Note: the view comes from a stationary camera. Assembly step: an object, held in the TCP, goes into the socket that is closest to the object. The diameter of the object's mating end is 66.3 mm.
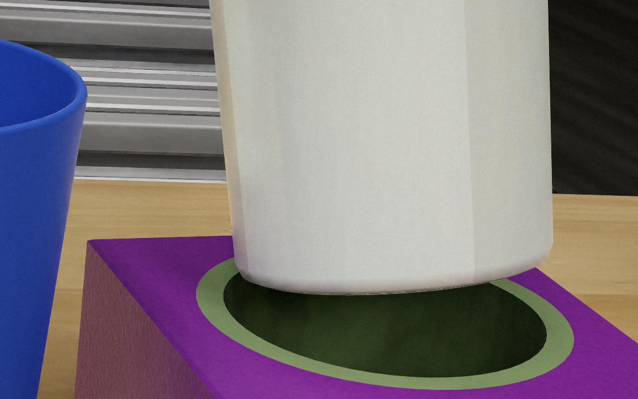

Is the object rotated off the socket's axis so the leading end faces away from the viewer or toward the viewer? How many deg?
Toward, 10 deg

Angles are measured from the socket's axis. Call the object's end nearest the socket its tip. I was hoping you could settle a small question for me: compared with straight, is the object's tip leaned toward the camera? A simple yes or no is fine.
Yes

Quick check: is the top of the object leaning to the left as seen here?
Yes.

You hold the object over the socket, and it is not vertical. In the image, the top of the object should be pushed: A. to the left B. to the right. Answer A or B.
B

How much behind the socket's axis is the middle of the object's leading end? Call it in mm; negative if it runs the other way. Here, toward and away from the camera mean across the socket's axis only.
0.5
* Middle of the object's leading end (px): [394, 269]
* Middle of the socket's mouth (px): [384, 310]
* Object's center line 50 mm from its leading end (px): [379, 24]
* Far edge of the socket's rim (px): [392, 257]
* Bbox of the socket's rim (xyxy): [223, 253, 546, 377]
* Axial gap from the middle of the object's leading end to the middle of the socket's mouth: 9.0 mm
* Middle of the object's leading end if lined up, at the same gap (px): [390, 269]
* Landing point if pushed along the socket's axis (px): [388, 310]
